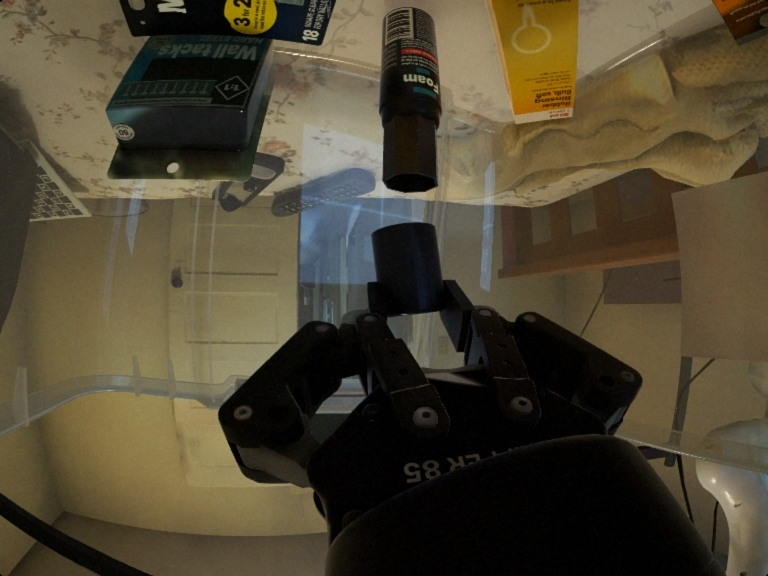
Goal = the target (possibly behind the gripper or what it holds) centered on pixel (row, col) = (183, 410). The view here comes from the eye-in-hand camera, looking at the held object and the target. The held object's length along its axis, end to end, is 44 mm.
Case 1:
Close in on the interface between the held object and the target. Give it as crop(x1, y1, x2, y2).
crop(280, 150, 480, 350)
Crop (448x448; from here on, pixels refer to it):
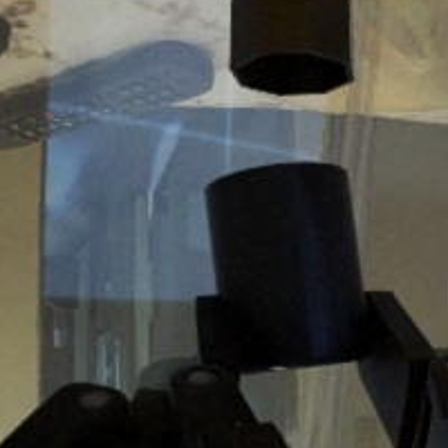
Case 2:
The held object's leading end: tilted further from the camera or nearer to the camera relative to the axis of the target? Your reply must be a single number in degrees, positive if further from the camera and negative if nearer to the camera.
1
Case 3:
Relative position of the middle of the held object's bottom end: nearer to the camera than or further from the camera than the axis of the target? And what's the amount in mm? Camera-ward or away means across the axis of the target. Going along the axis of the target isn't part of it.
14.1 mm further
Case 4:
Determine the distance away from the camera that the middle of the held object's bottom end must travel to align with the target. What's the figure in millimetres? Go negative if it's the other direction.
-14.1
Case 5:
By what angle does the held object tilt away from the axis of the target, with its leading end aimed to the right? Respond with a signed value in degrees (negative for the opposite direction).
-8
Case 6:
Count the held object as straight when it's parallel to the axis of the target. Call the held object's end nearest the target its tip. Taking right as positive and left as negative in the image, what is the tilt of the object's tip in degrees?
-8°
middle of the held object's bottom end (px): [276, 183]
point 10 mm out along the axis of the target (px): [293, 116]
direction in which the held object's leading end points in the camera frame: [-0.12, -0.99, 0.08]
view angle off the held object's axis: 76 degrees
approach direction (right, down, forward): [0.02, -1.00, 0.06]
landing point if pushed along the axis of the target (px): [276, 96]
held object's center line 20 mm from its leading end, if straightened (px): [275, 266]
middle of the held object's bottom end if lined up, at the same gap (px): [293, 168]
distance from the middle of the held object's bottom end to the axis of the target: 14.6 mm
